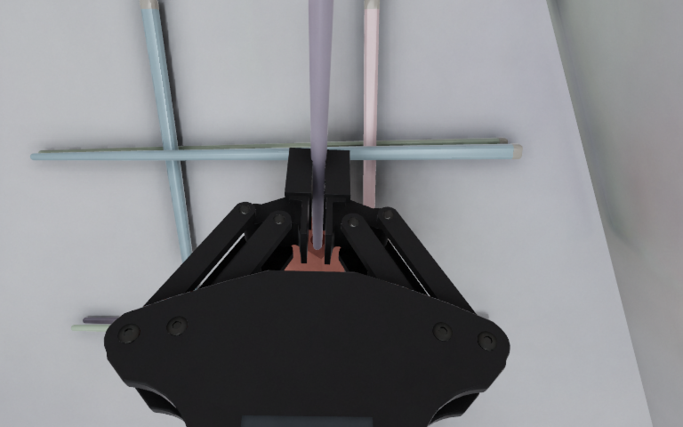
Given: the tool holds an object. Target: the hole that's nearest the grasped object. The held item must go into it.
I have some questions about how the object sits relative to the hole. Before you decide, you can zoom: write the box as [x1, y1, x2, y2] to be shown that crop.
[280, 190, 380, 290]
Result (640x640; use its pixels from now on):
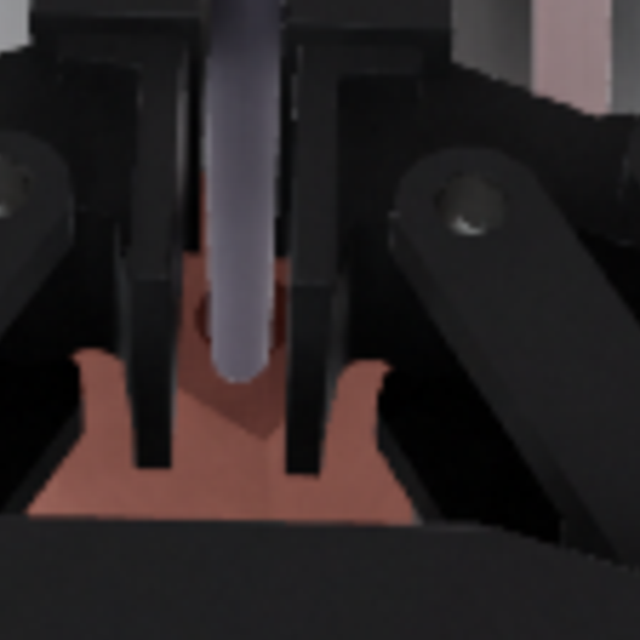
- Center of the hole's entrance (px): [247, 315]
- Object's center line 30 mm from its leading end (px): [244, 52]
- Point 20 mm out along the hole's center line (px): [229, 117]
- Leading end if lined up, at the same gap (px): [245, 296]
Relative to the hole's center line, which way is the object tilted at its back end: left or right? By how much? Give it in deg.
Right, 4°
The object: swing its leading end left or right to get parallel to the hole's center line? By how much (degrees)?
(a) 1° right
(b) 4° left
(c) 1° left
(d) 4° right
d
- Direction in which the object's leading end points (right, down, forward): [-0.05, 0.63, 0.78]
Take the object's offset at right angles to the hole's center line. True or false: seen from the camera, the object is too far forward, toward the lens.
True
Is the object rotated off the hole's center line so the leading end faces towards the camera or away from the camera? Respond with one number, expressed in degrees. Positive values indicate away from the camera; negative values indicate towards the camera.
0
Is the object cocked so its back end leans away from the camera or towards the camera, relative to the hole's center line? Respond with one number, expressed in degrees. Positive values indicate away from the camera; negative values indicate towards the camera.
0
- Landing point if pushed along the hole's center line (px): [241, 385]
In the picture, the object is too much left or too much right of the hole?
Too much left
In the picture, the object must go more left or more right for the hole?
More right
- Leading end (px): [239, 366]
